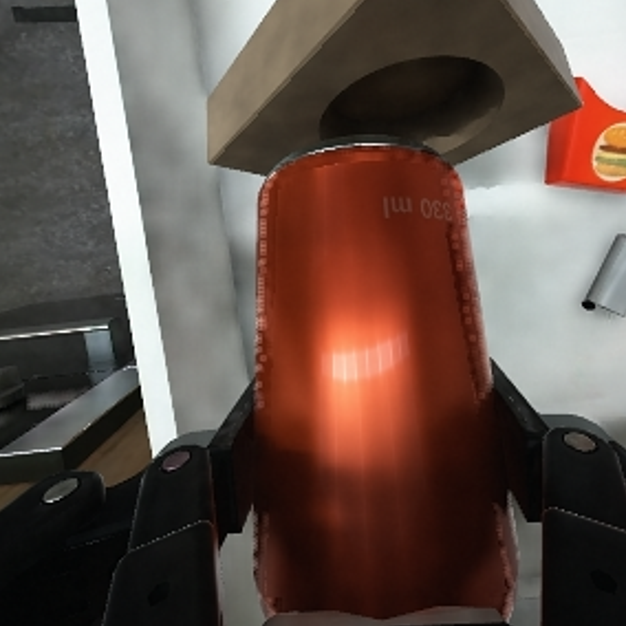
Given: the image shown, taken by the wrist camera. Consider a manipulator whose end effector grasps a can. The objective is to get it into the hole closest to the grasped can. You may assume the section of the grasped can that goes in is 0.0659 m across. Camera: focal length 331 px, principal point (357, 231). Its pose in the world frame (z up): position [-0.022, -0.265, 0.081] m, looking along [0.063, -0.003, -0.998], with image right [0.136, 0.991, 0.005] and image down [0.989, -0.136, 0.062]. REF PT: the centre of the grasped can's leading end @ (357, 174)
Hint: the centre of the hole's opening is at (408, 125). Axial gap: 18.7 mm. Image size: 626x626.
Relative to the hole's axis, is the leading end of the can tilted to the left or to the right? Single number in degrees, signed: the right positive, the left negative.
4

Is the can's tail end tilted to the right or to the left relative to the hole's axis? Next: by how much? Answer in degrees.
4° left

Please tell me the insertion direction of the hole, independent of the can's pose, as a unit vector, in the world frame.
[-0.95, 0.00, -0.31]

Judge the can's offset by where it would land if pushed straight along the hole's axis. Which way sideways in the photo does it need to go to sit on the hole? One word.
right

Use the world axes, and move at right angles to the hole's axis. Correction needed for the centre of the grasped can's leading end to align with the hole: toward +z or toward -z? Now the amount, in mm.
4.5 mm -z

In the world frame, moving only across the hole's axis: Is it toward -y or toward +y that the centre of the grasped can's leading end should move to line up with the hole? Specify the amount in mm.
21.2 mm +y

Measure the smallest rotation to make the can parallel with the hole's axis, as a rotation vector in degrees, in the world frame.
[-1, 0, 3]

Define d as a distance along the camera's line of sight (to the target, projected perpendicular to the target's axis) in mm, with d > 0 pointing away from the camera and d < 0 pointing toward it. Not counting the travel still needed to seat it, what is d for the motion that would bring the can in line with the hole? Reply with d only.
7.3

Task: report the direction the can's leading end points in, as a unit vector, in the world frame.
[-0.95, 0.06, -0.31]

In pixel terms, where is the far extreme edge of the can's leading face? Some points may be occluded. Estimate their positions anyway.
(368, 200)

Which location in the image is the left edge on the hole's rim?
(321, 143)

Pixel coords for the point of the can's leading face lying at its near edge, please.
(341, 132)

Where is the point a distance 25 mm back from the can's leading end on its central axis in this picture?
(363, 245)

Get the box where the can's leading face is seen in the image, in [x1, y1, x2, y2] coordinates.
[275, 130, 439, 201]

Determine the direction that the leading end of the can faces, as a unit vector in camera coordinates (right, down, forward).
[-0.07, -0.97, 0.25]

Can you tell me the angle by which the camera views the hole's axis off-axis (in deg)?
60

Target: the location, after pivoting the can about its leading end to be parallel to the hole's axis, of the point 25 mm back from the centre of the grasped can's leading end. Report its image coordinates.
(368, 244)

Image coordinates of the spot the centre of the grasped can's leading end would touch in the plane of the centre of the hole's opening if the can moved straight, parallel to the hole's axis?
(351, 125)
